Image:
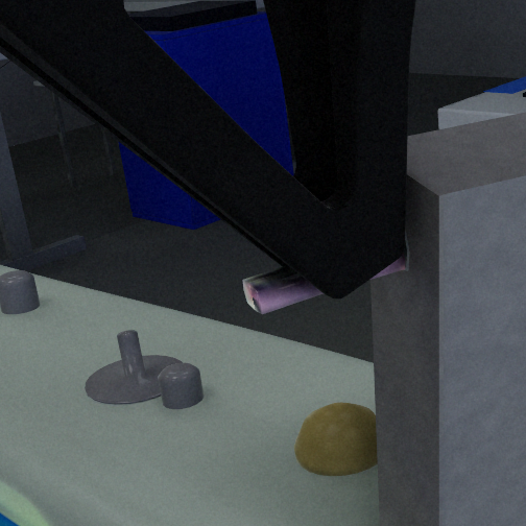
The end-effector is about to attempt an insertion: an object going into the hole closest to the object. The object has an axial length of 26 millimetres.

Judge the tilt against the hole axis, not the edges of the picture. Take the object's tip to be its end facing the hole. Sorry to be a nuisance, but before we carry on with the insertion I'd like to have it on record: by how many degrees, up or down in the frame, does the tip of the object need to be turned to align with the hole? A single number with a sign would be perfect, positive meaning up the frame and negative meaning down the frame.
-3.2°
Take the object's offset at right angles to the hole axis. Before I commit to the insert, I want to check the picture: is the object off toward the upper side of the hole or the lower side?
It's off toward the lower side in the picture.
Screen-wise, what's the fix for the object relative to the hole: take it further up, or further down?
Take it further up on the screen.
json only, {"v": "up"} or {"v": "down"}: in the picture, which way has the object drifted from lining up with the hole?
{"v": "down"}
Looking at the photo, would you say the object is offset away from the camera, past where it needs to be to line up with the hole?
No
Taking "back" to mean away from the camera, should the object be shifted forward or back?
back
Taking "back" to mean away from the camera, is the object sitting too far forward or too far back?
too far forward
